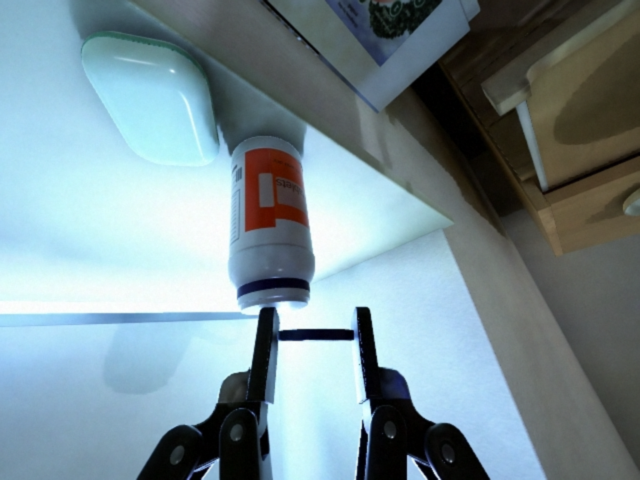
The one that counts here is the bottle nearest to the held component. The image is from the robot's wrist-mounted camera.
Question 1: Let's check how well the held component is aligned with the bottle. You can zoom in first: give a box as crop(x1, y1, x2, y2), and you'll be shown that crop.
crop(190, 180, 410, 400)
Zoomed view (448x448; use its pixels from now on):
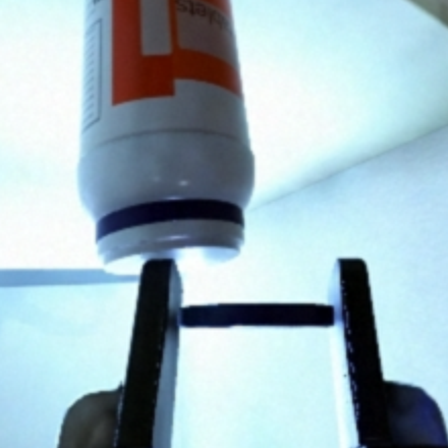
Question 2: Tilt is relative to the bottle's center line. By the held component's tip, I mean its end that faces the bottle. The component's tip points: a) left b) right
b
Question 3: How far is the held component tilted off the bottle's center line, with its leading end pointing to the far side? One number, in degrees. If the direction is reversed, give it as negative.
-2
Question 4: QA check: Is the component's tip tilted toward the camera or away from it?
The tip is tilted 2° toward the camera.
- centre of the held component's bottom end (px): (258, 307)
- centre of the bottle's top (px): (173, 262)
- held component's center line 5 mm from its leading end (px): (258, 328)
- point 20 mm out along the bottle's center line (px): (178, 347)
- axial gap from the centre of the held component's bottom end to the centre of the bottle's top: 13.6 mm
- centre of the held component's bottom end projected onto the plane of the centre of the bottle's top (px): (251, 252)
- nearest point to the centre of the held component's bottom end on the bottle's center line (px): (176, 319)
